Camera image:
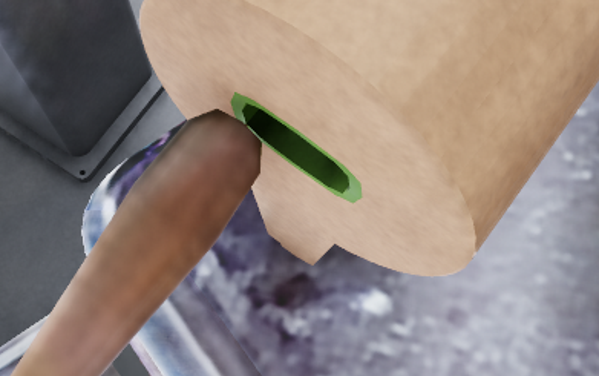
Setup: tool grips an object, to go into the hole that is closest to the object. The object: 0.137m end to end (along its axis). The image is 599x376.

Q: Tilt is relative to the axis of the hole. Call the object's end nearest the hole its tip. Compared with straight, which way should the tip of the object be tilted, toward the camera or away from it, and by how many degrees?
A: Away from the camera, 16.0°

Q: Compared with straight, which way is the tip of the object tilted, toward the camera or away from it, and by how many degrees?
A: Toward the camera, 16.0°

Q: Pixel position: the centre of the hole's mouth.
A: (295, 149)

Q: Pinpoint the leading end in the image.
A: (242, 121)

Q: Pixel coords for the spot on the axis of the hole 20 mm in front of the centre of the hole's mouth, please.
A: (231, 227)

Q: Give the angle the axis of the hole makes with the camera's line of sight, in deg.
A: 69.6°

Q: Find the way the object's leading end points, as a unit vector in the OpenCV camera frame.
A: [0.60, -0.80, -0.04]

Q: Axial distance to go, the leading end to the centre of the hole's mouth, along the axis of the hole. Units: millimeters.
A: 2.1 mm

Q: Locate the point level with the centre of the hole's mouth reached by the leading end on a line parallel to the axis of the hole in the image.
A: (249, 113)

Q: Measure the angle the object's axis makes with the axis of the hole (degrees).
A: 16.3°
